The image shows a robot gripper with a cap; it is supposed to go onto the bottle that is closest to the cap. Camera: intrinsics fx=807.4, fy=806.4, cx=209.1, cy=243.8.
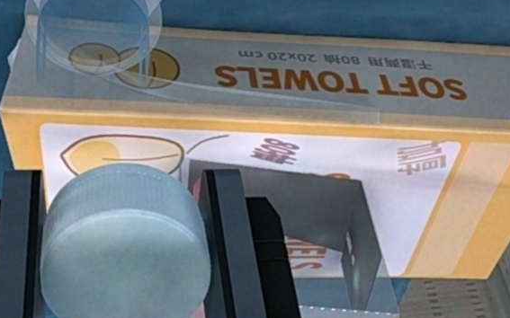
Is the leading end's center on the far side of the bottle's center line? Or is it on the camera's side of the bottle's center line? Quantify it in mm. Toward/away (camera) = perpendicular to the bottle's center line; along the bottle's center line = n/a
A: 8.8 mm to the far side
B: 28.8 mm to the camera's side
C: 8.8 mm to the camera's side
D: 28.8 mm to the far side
A

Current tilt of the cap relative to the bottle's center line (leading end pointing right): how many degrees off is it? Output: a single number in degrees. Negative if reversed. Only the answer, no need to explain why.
-1

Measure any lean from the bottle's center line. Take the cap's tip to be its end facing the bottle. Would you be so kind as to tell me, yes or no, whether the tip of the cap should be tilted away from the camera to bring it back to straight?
No

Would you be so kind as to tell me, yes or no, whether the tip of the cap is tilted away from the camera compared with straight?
Yes

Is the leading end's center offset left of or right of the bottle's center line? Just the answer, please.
right

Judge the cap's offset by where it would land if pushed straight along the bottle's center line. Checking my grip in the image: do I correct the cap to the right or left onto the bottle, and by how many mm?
Left, 6.7 mm

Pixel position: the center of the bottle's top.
(92, 68)

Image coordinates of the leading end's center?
(124, 228)

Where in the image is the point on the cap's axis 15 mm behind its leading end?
(126, 276)

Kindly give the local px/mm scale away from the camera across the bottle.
3.7

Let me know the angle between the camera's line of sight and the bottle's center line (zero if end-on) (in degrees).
39°

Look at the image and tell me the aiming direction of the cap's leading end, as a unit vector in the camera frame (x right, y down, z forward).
[-0.11, -0.60, 0.79]

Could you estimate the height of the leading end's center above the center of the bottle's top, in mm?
37.8 mm

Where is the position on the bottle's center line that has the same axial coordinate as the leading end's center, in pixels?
(89, 198)

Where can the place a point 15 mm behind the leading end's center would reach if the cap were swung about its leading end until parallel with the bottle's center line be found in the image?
(124, 290)
